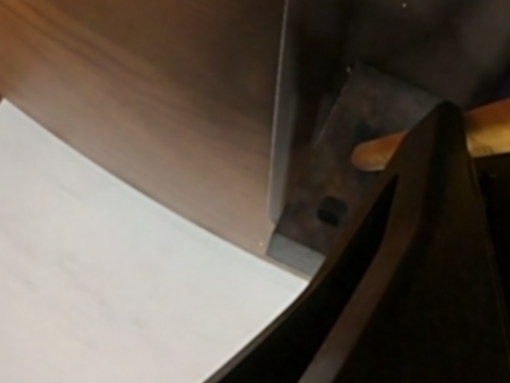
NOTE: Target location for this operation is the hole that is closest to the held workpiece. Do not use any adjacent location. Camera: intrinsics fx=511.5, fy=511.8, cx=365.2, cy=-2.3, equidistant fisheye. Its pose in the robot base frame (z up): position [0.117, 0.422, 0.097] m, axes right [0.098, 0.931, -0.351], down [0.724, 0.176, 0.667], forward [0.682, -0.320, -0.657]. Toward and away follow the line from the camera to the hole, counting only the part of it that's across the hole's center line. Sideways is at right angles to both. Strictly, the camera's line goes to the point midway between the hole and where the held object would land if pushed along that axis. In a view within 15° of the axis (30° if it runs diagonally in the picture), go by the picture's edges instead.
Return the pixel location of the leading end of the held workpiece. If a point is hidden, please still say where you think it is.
(362, 157)
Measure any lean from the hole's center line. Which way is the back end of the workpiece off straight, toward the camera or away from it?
Toward the camera, by 13°.
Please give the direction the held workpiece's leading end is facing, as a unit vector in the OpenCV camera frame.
[-0.29, 0.35, 0.89]
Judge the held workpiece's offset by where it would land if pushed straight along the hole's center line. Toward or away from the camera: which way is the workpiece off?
Toward the camera
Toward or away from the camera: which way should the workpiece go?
Away from the camera
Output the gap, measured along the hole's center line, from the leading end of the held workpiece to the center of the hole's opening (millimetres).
2.2 mm
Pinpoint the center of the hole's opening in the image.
(365, 136)
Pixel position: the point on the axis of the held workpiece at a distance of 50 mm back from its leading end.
(436, 142)
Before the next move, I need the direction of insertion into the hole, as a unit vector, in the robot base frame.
[0.94, -0.35, 0.00]
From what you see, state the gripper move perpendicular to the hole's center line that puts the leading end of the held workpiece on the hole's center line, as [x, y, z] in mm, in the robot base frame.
[-0.6, -1.5, -7.8]
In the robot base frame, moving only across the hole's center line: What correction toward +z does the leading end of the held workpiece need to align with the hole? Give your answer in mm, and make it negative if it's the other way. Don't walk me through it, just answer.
-7.8
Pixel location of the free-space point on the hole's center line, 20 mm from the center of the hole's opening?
(382, 106)
